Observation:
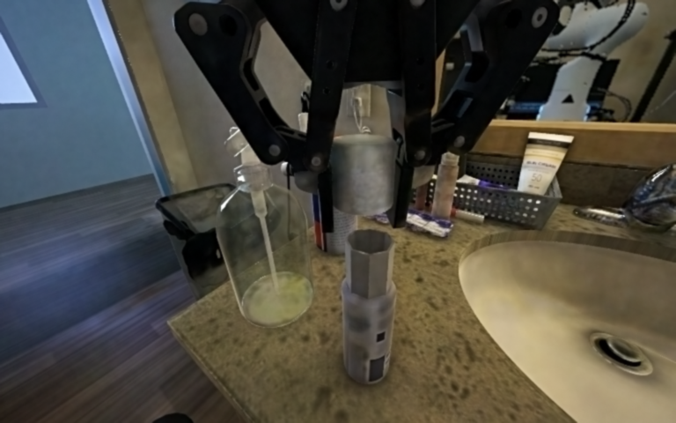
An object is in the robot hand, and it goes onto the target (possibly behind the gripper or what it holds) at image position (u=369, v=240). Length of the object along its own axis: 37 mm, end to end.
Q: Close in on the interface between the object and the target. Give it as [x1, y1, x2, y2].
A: [260, 120, 460, 320]
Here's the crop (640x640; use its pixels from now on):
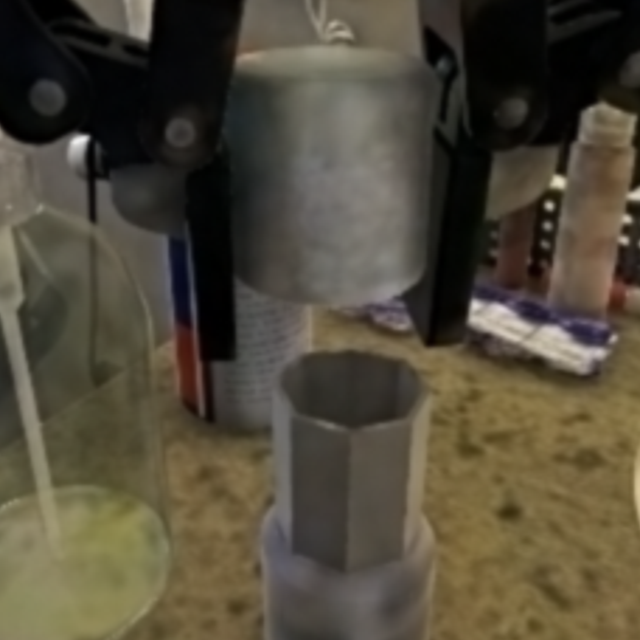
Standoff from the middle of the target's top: 22.2 mm
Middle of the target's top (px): (351, 385)

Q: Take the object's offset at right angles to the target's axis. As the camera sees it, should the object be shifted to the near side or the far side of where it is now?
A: the near side

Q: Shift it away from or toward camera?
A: Toward
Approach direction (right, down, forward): [0.03, 0.90, 0.44]
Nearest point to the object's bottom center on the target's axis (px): (354, 279)
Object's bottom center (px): (325, 267)

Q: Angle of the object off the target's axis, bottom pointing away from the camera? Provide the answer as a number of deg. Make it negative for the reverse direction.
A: 0.7
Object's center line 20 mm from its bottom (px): (328, 161)
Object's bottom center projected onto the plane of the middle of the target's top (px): (324, 371)
